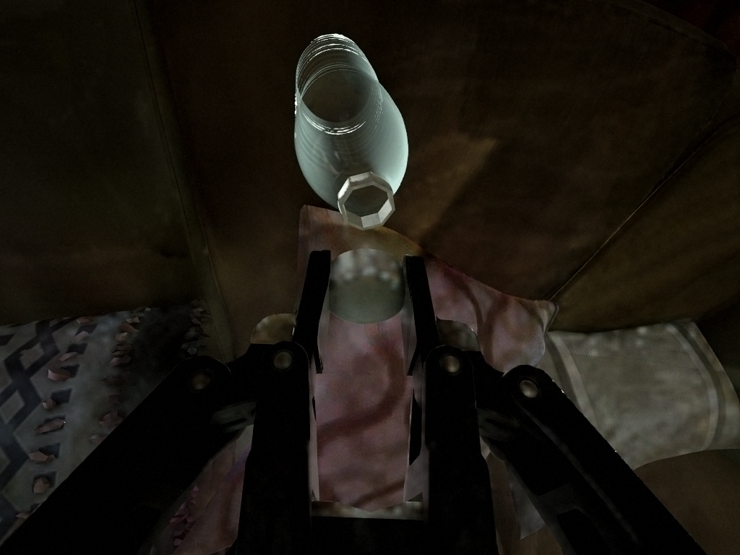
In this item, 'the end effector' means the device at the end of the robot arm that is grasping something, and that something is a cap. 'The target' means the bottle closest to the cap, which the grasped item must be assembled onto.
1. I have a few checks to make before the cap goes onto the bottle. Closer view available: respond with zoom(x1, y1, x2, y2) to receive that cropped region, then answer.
zoom(260, 160, 450, 350)
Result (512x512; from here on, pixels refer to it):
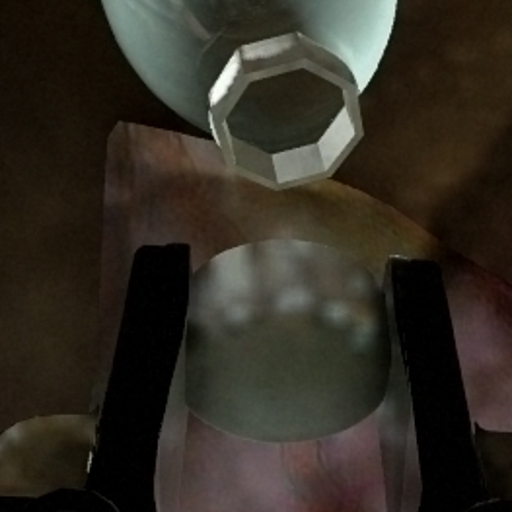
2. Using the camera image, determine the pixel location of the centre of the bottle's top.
[289, 129]
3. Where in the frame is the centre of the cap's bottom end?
[282, 317]
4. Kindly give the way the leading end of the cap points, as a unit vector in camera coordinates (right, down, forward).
[-0.01, -0.73, 0.69]
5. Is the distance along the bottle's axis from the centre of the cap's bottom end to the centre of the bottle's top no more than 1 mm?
no
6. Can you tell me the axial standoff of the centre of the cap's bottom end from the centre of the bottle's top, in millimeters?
33
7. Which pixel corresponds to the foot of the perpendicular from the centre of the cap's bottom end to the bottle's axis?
[324, 268]
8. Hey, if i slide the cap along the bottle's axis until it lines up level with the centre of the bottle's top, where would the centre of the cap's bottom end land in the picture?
[256, 176]
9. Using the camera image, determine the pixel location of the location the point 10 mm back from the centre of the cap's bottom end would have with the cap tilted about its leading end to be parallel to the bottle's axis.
[292, 372]
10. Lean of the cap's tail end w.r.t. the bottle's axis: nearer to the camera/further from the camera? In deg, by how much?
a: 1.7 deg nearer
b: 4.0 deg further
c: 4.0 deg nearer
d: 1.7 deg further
a
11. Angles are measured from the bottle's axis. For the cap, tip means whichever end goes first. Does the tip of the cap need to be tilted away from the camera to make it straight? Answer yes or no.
no
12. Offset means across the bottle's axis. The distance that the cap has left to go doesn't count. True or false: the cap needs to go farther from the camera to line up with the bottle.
False
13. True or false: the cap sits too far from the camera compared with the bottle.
True
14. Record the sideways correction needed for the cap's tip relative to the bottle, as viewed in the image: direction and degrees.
Left, 7.4°
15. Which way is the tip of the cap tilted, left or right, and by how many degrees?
Right, 7.4 degrees
